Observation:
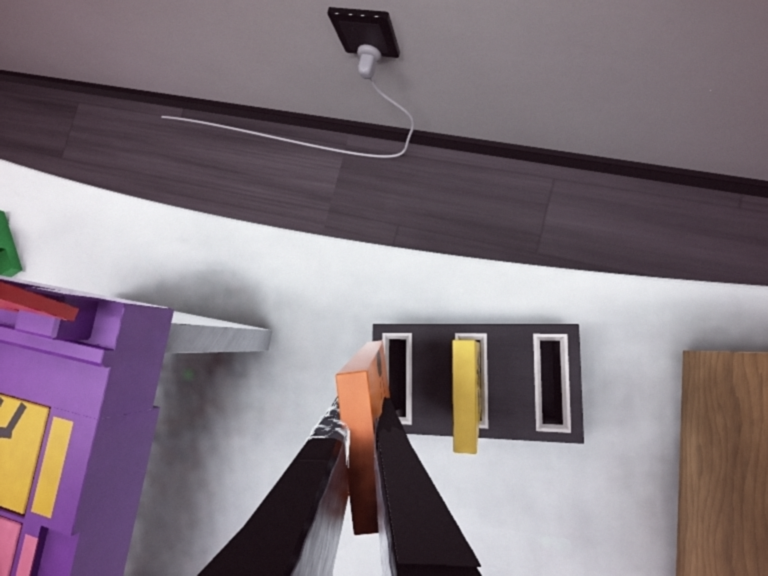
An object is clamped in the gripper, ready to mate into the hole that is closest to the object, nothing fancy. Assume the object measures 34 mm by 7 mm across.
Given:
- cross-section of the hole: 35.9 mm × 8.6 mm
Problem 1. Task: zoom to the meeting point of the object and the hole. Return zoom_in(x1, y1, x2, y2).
zoom_in(180, 240, 450, 510)
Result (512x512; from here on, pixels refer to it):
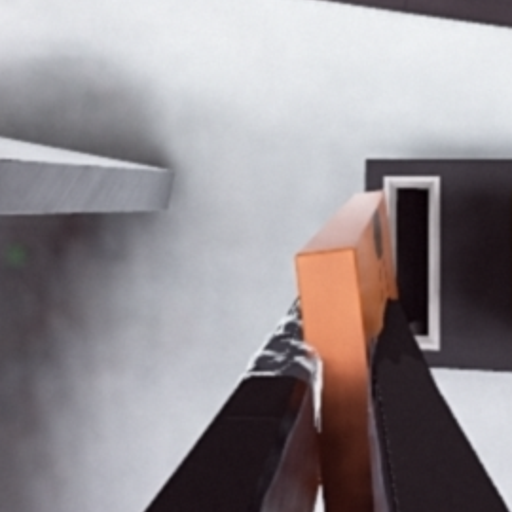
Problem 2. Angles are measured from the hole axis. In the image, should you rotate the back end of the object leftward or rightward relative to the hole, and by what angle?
Leftward, 11°
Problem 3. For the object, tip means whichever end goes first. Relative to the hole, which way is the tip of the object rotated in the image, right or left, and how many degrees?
Left, 11 degrees
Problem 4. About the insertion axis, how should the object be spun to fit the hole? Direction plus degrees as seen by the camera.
CW 7°
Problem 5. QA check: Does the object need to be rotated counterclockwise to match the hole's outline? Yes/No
No
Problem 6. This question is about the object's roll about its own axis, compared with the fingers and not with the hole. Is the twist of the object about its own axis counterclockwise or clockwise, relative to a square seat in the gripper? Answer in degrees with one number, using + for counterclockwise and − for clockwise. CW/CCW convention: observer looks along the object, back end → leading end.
8
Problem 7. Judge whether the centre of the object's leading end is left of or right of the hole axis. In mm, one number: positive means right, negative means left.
-3
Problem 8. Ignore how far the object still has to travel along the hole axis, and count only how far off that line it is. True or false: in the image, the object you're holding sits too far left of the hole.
True
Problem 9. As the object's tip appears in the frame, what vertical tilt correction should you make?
Tip tilted down
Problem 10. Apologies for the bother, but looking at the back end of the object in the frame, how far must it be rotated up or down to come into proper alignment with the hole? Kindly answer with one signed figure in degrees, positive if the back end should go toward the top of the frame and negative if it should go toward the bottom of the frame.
+5°
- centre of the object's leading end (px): (378, 269)
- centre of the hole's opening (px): (411, 261)
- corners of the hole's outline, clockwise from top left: (391, 183), (432, 183), (431, 341), (388, 339)
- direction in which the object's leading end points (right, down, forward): [0.03, 0.05, 1.00]
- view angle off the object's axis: 9 deg
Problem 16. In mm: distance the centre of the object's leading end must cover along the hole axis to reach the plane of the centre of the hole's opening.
Can't tell exactly when looking along the axis: roughly 7 to 29 mm. A side view would help.
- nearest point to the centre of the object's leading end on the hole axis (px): (390, 268)
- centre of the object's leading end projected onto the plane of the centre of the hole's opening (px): (400, 262)
